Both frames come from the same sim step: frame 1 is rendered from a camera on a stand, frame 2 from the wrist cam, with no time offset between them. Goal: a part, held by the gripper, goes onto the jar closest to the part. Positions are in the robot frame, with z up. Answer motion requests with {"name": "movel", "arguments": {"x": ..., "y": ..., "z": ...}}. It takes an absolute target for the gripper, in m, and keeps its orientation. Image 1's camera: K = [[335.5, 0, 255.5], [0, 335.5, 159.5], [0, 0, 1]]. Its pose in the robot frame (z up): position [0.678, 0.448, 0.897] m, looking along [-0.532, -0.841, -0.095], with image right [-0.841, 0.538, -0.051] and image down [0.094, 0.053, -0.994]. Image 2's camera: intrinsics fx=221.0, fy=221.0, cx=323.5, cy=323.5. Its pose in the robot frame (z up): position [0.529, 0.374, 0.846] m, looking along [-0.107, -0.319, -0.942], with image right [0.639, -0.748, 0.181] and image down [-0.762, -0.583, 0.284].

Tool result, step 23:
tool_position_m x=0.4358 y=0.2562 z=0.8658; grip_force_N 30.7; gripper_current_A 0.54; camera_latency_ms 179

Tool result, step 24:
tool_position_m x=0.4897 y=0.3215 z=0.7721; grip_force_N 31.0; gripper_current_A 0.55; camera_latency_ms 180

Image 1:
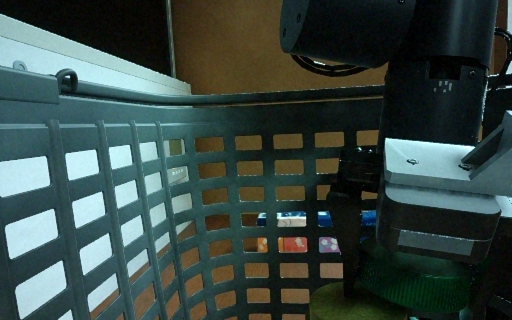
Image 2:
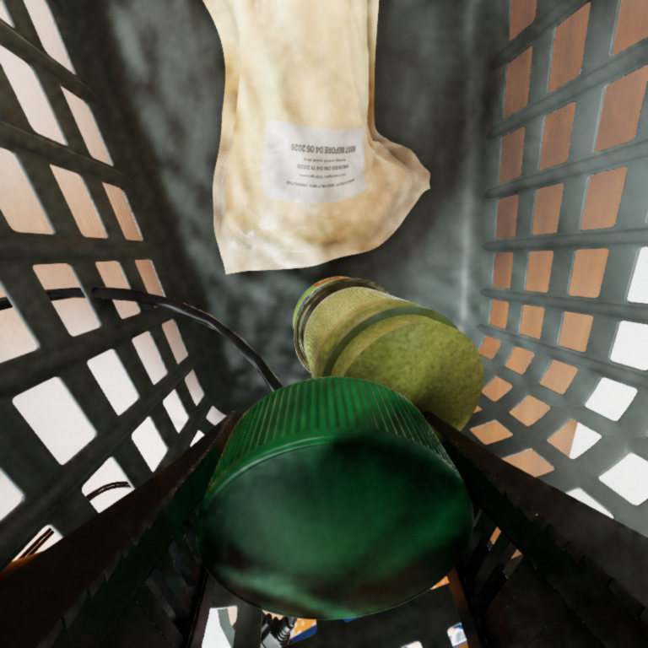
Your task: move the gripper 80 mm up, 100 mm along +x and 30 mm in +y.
{"name": "movel", "arguments": {"x": 0.5897, "y": 0.3515, "z": 0.8521}}
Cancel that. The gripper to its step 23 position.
{"name": "movel", "arguments": {"x": 0.4358, "y": 0.2562, "z": 0.8658}}
